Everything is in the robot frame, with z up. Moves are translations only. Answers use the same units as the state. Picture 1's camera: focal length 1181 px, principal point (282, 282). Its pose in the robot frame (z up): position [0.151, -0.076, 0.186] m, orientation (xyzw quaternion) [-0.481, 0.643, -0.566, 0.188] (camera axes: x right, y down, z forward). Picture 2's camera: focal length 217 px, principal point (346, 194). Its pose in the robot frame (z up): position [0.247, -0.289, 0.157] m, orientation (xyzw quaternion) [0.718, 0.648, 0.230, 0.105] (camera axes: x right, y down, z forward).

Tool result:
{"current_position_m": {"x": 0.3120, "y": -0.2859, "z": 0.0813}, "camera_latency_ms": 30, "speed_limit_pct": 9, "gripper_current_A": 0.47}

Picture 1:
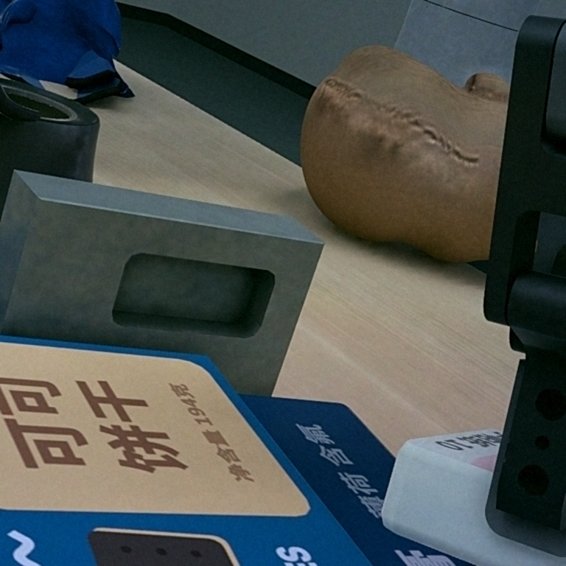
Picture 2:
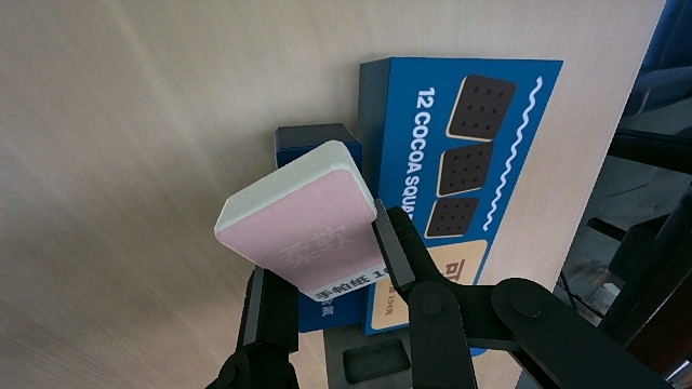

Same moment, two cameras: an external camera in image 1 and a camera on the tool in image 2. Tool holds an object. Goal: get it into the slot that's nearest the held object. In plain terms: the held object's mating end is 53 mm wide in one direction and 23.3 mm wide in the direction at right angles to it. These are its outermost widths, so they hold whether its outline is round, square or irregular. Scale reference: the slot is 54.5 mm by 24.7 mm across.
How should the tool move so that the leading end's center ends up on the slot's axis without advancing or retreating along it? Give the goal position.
{"x": 0.3120, "y": -0.2728, "z": 0.0766}

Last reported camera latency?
30 ms
